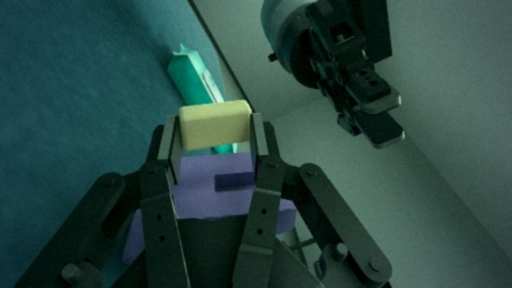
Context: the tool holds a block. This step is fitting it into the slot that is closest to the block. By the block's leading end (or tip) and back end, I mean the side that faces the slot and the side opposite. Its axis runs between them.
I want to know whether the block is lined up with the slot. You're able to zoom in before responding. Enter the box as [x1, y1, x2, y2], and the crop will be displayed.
[140, 30, 340, 230]
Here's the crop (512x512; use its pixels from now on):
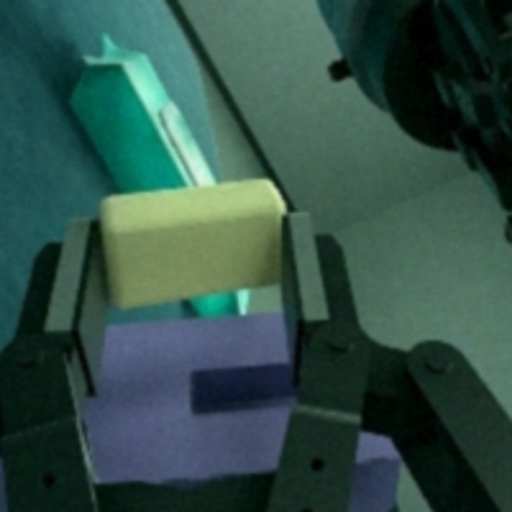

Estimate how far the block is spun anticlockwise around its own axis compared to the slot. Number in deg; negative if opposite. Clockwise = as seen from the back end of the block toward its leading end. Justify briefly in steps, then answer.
Across its leading end, its midline runs from (111, 297) to (275, 272)
Matched to the slot, that would run from (111, 289) to (278, 279)
So it's rolled about 10° anticlockwise
So: +10

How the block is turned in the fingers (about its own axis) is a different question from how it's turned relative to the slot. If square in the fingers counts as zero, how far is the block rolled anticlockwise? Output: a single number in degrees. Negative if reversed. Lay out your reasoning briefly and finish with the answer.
Across its leading end, its midline runs from (111, 297) to (275, 272)
Square in the fingers, that would run from (112, 288) to (278, 280)
So it's rolled about 11° anticlockwise
So: +11

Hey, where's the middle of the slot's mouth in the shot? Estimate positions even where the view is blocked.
(266, 385)

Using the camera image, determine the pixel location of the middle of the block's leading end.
(196, 284)

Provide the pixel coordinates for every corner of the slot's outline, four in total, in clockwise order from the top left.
(186, 371), (339, 358), (349, 400), (186, 415)

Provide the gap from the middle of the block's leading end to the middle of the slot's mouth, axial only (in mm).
36.2

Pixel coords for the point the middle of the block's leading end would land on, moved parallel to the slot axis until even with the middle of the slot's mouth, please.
(207, 385)

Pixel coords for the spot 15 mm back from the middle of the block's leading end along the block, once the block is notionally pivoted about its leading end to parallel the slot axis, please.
(190, 234)

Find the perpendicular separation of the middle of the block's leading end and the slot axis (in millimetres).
17.0

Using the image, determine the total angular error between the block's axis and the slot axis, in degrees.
2
